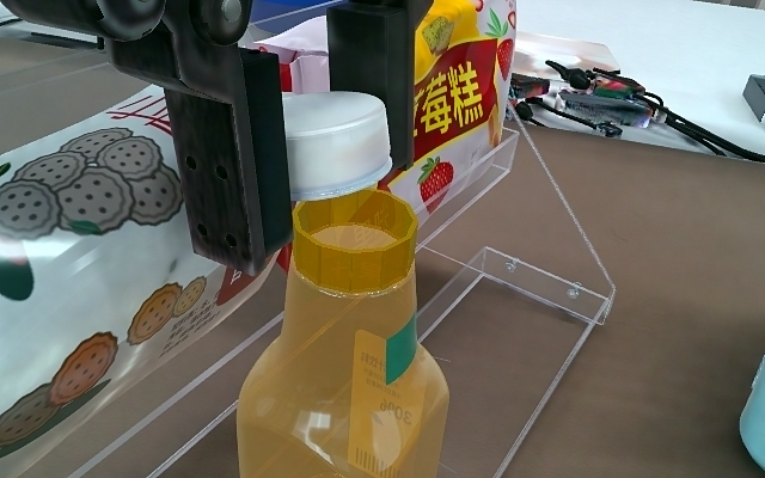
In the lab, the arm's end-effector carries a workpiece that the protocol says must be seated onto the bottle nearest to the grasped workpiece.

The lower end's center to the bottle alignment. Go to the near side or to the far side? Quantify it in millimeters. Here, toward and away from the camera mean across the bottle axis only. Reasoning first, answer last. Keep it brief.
Lower end at (319, 172), bottle at (355, 216)
Gap along the axis ≈ 7.5 mm
Pushed straight on, it lands at (319, 196)
Its miss has a component of 19.2 px to the far side
Scale that way ≈ 1.94 px/mm
Offset = 19.2 / 1.94 = 9.9 mm
Final answer: 9.9 mm to the near side
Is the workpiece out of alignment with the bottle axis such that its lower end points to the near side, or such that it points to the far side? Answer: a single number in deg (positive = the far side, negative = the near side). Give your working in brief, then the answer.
Lower end at (319, 172)
10 mm back along its center line: (314, 136)
If it were straight, that would be at (320, 137)
The difference has a component of 2.2 px to the far side
At about 1.67 px/mm, that's 2.2 / 1.67 = 1.3 mm
Its upper end leans asin(1.3 / 10) = 7° that way, so its lower end points to the near side
Final answer: -7
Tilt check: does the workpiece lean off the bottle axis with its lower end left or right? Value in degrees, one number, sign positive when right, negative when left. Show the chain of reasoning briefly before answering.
Lower end at (319, 172)
10 mm back along its center line: (314, 136)
If it were straight, that would be at (320, 137)
The difference has a component of 6.3 px left
At about 3.87 px/mm, that's 6.3 / 3.87 = 1.6 mm
Its upper end leans asin(1.6 / 10) = 9° that way, so its lower end points right
Final answer: 9
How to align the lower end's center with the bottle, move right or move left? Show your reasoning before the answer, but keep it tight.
Lower end at (319, 172), bottle at (355, 216)
Gap along the axis ≈ 7.5 mm
Pushed straight on, it lands at (319, 196)
Its miss has a component of 36.5 px left
Scale that way ≈ 3.73 px/mm
Offset = 36.5 / 3.73 = 9.8 mm
Final answer: Right
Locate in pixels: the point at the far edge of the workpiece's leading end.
(323, 148)
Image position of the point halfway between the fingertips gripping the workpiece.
(317, 209)
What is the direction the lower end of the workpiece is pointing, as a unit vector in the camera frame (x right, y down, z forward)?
[0.10, 0.89, 0.45]
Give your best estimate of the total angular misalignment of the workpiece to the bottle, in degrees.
12
